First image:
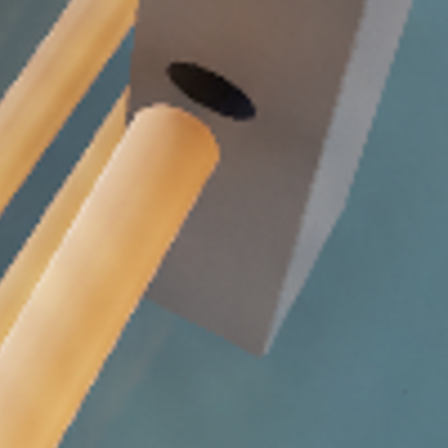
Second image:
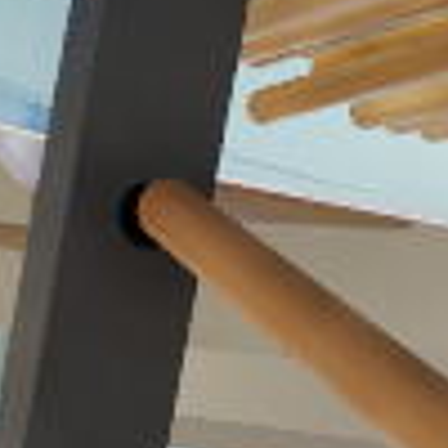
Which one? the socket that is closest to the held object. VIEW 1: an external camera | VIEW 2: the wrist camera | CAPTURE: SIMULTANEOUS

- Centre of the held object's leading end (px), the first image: (179, 133)
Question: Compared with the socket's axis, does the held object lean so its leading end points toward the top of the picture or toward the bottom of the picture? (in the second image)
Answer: Up
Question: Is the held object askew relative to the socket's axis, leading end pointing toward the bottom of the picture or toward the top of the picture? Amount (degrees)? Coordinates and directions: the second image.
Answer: Up, 12°
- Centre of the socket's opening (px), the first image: (211, 91)
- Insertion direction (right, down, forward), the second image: [-0.38, -0.08, 0.92]
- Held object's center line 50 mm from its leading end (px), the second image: (283, 301)
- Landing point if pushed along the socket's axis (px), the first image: (203, 90)
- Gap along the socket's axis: 0.004 m
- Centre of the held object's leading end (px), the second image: (167, 208)
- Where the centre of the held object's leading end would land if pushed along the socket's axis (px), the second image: (157, 210)
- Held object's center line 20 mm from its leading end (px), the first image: (65, 332)
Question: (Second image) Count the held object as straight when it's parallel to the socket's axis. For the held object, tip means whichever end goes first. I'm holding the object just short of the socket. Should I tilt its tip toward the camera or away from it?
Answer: Toward the camera.
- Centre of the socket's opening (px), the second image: (151, 215)
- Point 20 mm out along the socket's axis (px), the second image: (203, 206)
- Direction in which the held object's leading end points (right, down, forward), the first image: [0.44, -0.69, 0.57]
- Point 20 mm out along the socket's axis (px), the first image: (89, 308)
